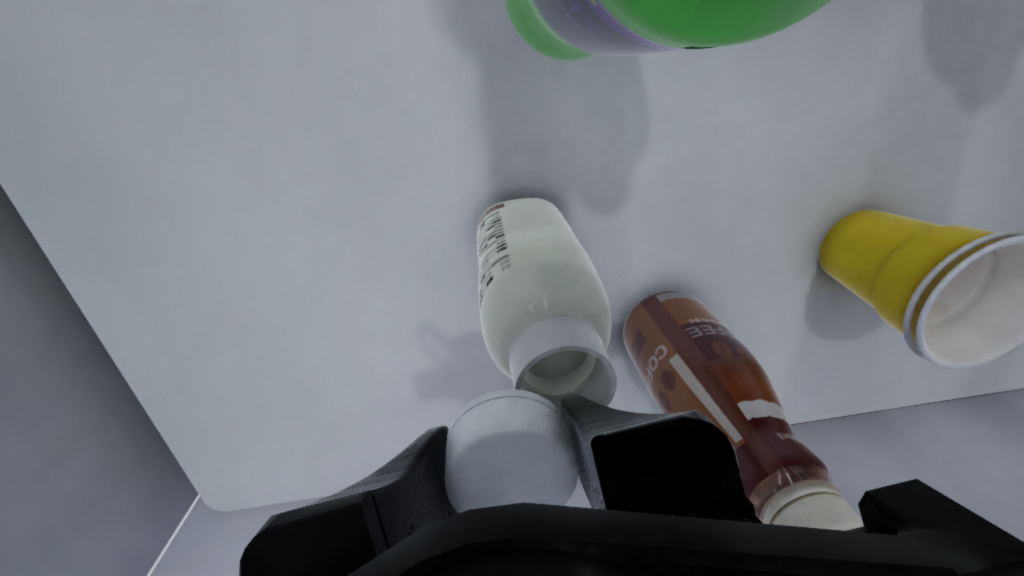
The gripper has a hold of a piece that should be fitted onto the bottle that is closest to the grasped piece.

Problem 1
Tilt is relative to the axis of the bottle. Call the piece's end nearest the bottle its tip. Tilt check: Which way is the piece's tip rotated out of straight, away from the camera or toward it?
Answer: The tip is rotated 6° away from the camera.

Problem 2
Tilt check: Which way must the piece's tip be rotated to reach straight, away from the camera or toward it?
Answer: The tip must be rotated 6° toward the camera.

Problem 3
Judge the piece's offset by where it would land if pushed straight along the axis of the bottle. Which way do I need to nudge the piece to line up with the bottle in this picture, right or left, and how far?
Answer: Right, 21 mm

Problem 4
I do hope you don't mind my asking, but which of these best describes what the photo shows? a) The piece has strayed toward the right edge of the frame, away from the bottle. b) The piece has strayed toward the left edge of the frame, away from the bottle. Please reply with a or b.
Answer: b

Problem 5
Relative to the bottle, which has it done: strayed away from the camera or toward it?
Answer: away
